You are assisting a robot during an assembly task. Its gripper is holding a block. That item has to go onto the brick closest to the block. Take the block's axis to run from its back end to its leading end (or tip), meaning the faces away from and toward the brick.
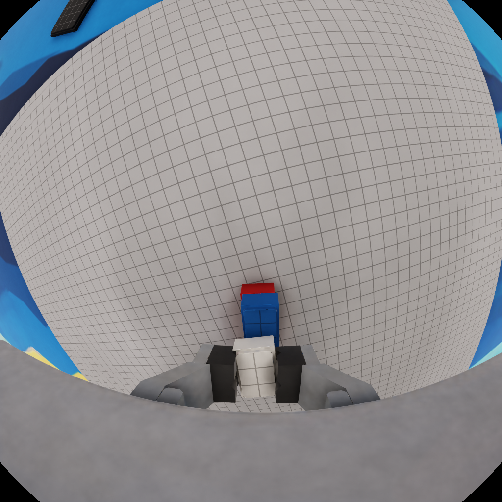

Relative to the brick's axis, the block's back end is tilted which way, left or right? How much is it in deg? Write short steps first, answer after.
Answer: Leading end at x=257, y=361
10 mm back along its center line: x=257, y=374
If it were straight, that would be at x=256, y=379
The difference has a component of 0.2 px right
At about 2.57 px/mm, that's 0.2 / 2.57 = 0.1 mm
Its back end leans asin(0.1 / 10) = 1° that way, so its leading end points left
Answer: right, 1 degree
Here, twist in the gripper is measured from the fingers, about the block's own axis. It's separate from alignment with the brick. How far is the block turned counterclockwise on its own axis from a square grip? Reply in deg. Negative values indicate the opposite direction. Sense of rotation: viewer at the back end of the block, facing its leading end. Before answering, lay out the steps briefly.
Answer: Across its leading end, its midline runs from x=239, y=363 to x=276, y=359
Square in the fingers, that would run from x=239, y=361 to x=276, y=361
So it's rolled about 8° counterclockwise
Answer: 8
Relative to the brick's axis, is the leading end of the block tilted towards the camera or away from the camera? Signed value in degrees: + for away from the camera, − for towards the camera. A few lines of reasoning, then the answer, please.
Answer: Leading end at x=257, y=361
10 mm back along its center line: x=257, y=374
If it were straight, that would be at x=256, y=379
The difference has a component of 4.4 px towards the camera
At about 1.54 px/mm, that's 4.4 / 1.54 = 2.9 mm
Its back end leans asin(2.9 / 10) = 17° that way, so its leading end points away from the camera
Answer: 17
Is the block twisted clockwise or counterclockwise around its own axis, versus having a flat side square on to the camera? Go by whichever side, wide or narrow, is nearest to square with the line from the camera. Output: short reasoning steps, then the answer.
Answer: Across its leading end, its midline runs from x=239, y=363 to x=276, y=359
Square to the camera, that would run from x=239, y=361 to x=276, y=362
So it's rolled about 9° counterclockwise
Answer: counterclockwise
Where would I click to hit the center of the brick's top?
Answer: x=262, y=350
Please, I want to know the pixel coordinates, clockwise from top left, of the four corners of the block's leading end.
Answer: x=234, y=339, x=273, y=335, x=278, y=381, x=243, y=384
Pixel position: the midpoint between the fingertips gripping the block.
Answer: x=256, y=359
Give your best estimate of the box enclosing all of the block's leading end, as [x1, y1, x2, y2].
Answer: [234, 335, 278, 384]
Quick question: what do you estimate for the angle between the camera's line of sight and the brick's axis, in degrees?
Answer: 44 degrees
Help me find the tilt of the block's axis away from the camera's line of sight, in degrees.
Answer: 31 degrees
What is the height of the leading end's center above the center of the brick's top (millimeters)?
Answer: 7.4 mm
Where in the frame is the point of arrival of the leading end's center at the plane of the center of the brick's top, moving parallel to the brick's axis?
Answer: x=258, y=350
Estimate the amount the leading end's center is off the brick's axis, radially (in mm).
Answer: 1.9 mm
